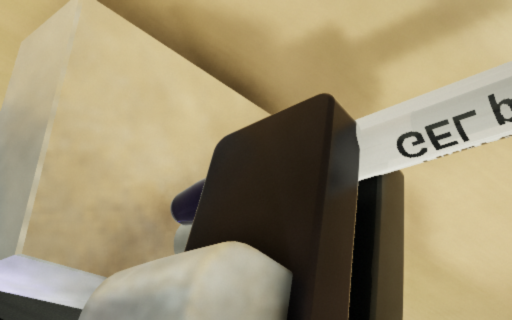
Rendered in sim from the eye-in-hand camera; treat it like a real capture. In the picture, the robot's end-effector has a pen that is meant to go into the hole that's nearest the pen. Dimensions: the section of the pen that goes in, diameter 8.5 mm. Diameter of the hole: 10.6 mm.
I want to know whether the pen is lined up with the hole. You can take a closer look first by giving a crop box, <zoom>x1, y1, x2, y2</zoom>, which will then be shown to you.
<zoom>20, 70, 270, 320</zoom>
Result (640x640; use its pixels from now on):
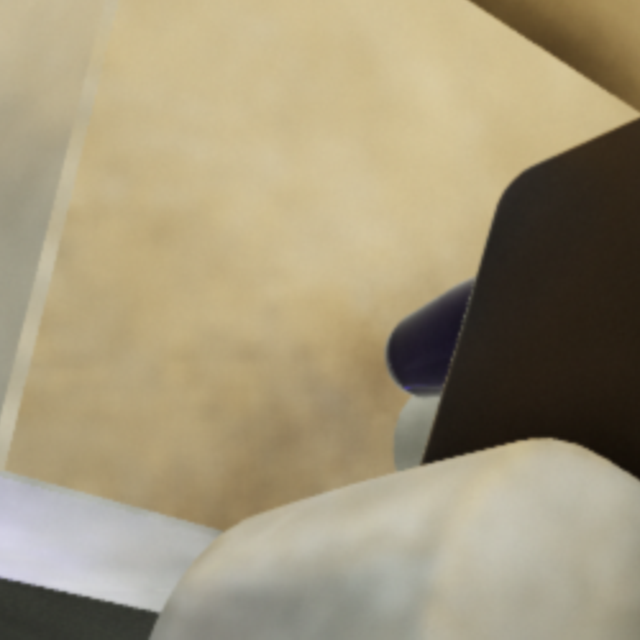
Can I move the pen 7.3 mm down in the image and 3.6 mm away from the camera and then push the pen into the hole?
Yes. It's already straight, so go ahead.
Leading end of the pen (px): [406, 362]
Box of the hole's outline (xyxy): [393, 385, 503, 532]
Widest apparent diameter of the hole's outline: 150 px
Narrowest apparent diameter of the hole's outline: 107 px
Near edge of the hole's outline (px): [397, 476]
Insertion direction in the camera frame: [-0.75, 0.29, 0.60]
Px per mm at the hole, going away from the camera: 10.1
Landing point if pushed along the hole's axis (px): [385, 369]
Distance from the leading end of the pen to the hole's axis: 8.2 mm
